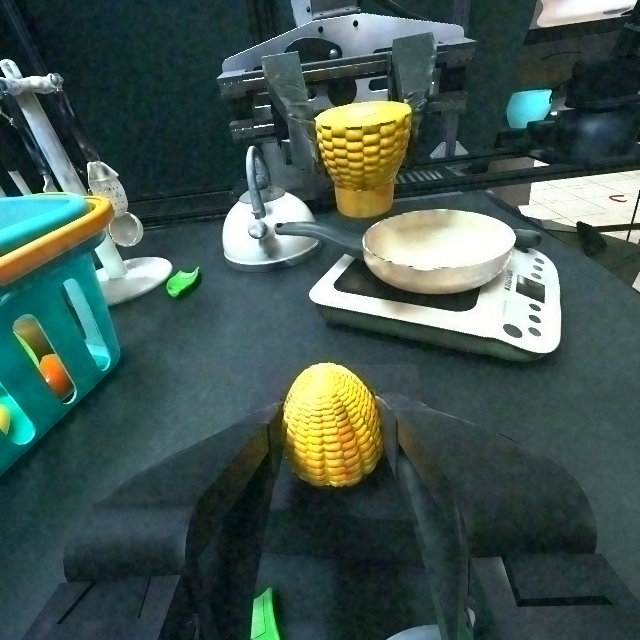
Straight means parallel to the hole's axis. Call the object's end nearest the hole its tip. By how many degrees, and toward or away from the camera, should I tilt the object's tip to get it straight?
2 degrees, toward the camera.
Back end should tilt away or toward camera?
away
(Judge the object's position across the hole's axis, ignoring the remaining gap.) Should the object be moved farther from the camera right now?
Yes
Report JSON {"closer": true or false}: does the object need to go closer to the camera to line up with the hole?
{"closer": false}
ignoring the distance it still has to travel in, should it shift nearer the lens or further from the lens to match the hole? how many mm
further from the lens, 8.9 mm
